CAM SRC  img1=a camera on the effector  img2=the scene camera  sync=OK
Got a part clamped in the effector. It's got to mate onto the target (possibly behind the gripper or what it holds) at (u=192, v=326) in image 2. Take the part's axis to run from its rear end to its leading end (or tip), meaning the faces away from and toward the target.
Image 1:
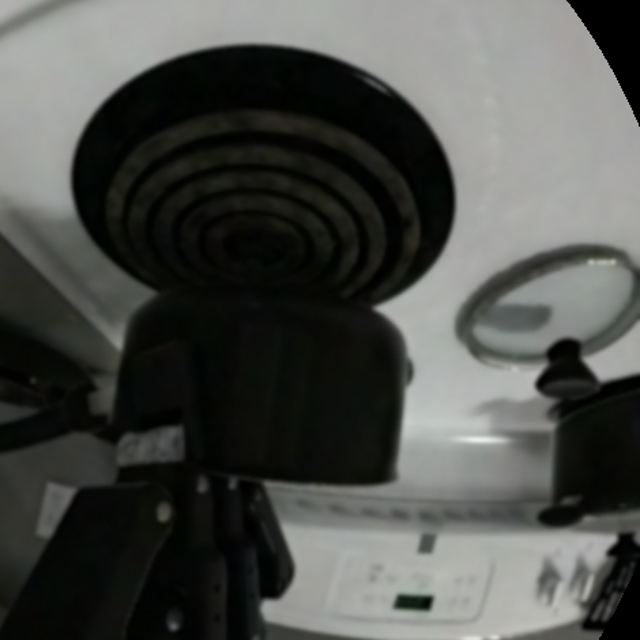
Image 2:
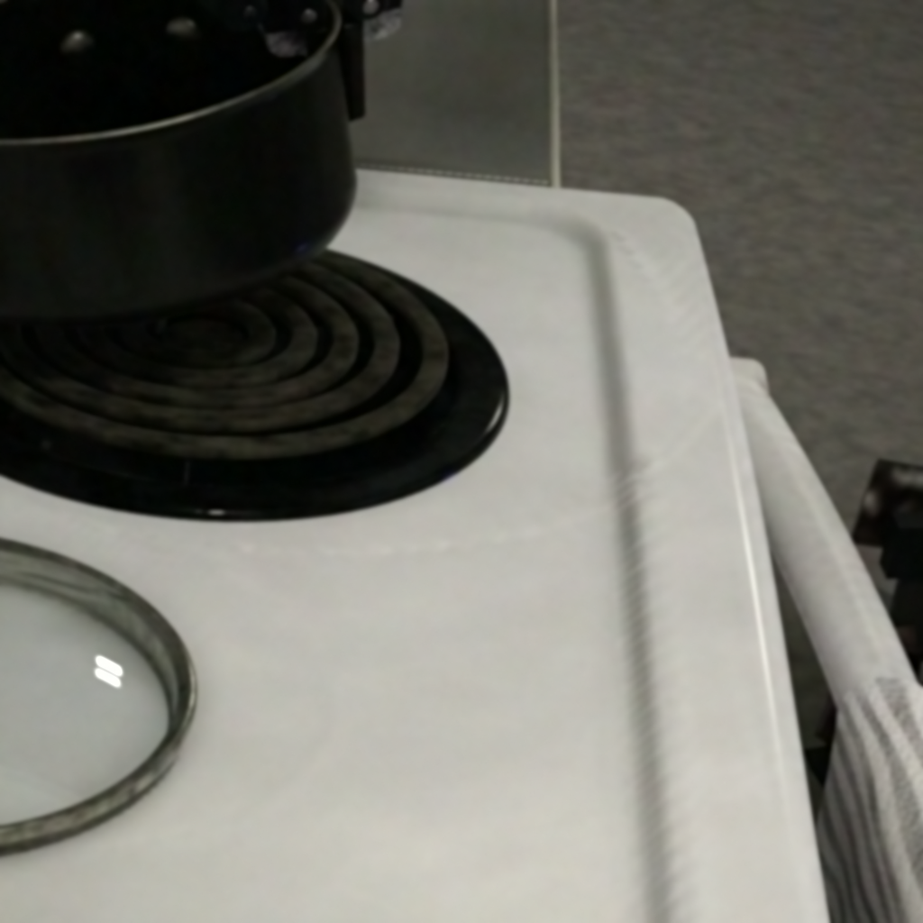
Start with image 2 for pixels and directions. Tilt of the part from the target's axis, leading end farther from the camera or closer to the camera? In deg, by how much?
closer, 2 degrees

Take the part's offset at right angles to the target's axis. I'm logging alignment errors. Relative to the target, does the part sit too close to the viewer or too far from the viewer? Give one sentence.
It sits too close to the viewer.

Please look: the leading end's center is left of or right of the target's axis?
left

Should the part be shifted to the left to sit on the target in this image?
No
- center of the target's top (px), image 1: (259, 254)
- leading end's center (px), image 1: (268, 323)
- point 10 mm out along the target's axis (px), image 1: (258, 271)
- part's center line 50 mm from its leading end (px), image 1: (256, 427)
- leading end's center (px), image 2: (142, 244)
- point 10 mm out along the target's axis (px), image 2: (194, 297)
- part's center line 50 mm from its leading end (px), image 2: (113, 91)
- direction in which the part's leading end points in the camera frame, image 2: [0.13, 0.88, 0.45]
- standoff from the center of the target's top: 28.4 mm
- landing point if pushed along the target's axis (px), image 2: (136, 327)
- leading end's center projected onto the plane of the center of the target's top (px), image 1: (271, 273)

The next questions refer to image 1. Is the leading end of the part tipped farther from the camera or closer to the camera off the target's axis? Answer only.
closer

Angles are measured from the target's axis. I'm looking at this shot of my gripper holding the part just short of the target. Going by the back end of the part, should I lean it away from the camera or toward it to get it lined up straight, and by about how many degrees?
Toward the camera, 13°
